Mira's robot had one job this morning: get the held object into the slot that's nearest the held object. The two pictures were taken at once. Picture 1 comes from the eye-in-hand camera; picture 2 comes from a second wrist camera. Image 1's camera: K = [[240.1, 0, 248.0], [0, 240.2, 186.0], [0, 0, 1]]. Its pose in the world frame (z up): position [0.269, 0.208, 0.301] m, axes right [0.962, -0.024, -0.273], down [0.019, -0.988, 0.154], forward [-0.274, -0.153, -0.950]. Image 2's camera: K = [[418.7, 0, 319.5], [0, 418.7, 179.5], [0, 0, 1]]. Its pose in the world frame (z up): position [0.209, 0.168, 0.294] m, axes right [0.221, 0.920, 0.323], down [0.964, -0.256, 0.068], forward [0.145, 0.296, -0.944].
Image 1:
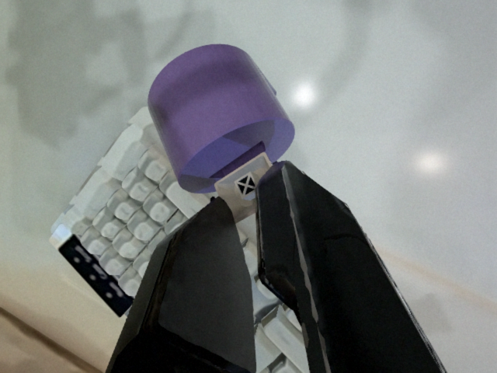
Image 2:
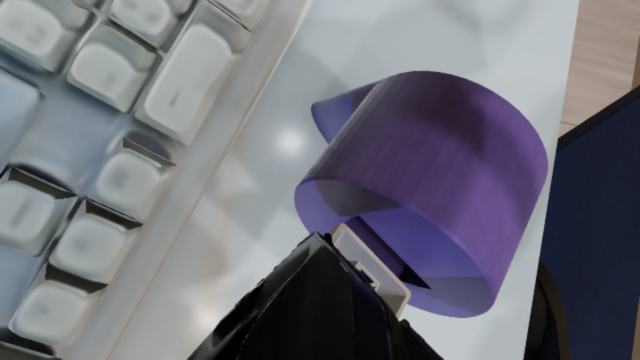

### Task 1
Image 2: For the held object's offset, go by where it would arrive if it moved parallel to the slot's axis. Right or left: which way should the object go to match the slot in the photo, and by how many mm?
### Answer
Right, 2.4 mm
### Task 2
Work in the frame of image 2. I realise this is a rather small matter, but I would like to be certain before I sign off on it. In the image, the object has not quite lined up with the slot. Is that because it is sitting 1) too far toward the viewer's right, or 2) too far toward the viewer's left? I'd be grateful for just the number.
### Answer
2
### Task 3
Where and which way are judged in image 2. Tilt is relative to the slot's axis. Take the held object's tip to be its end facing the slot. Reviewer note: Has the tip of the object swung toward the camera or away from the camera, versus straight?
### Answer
The tip has swung 3° away from the camera.
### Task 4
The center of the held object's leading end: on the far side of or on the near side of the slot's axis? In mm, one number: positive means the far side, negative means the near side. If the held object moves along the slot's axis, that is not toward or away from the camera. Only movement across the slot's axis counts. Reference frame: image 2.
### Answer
1.6
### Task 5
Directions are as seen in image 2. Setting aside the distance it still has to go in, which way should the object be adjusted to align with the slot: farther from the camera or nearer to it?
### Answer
Nearer
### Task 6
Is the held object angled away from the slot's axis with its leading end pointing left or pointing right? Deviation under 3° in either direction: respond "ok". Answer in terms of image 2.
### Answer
ok
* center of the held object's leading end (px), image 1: [243, 170]
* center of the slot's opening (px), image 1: [240, 162]
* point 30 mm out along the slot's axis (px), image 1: [277, 234]
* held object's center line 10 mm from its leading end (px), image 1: [253, 192]
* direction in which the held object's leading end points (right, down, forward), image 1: [-0.40, -0.86, 0.32]
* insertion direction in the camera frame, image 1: [-0.43, -0.85, 0.29]
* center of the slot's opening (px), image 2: [382, 253]
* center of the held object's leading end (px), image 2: [366, 258]
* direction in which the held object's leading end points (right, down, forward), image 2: [0.53, -0.70, 0.48]
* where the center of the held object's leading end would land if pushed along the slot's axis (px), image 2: [371, 250]
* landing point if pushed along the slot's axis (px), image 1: [240, 165]
